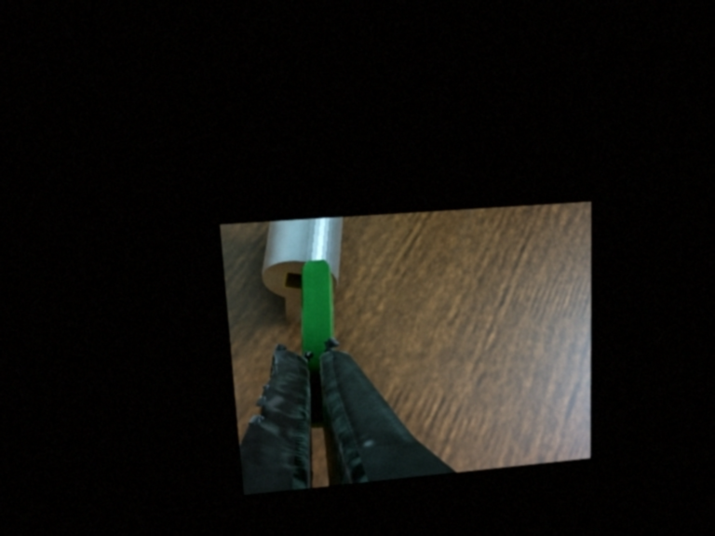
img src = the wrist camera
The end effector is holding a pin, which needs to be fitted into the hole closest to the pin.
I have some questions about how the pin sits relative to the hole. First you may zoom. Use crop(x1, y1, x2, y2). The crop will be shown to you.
crop(210, 180, 440, 410)
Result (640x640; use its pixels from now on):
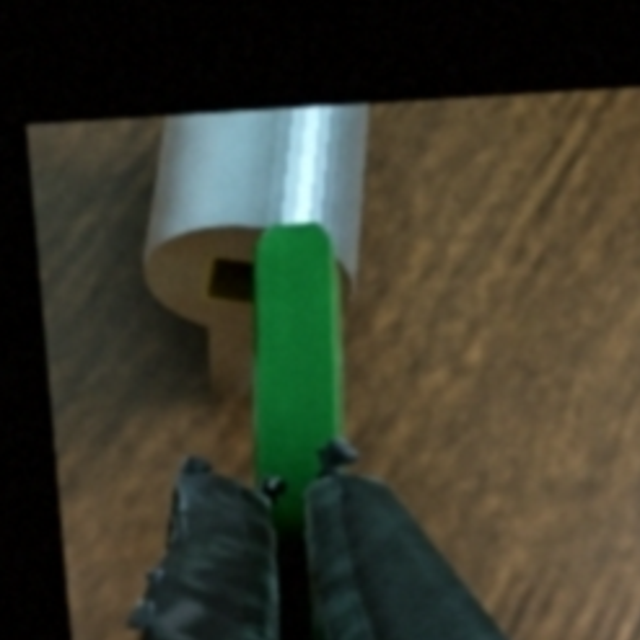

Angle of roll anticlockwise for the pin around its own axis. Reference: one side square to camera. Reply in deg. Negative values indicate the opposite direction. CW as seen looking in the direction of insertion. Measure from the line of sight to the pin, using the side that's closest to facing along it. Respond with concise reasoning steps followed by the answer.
Across its leading end, its midline runs from (264, 236) to (329, 231)
Square to the camera, that would run from (264, 234) to (329, 233)
So it's rolled about 7° anticlockwise
Answer: 7

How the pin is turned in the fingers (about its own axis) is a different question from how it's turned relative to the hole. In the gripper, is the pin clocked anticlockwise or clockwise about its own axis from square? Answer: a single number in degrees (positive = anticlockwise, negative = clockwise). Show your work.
Across its leading end, its midline runs from (264, 236) to (329, 231)
Square in the fingers, that would run from (264, 234) to (329, 233)
So it's rolled about 8° anticlockwise
Answer: 8

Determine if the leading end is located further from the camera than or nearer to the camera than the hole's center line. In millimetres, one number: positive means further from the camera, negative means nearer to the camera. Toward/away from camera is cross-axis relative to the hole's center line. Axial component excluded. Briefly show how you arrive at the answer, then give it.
Leading end at (296, 234), hole at (249, 282)
Gap along the axis ≈ 3.3 mm
Pushed straight in, it lands at (300, 199)
Its miss has a component of 88.2 px nearer to the camera
Scale that way ≈ 6.48 px/mm
Offset = 88.2 / 6.48 = 13.6 mm
Answer: -13.6

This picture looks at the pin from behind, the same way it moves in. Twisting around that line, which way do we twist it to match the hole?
Clockwise.

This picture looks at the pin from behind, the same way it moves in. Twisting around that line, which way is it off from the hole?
Counterclockwise.

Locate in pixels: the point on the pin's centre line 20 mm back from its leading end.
(301, 465)

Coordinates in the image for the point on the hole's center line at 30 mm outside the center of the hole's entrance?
(210, 613)

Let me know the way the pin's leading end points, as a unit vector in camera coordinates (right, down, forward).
[-0.05, -0.84, 0.53]

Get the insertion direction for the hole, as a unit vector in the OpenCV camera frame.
[0.05, -0.84, 0.54]
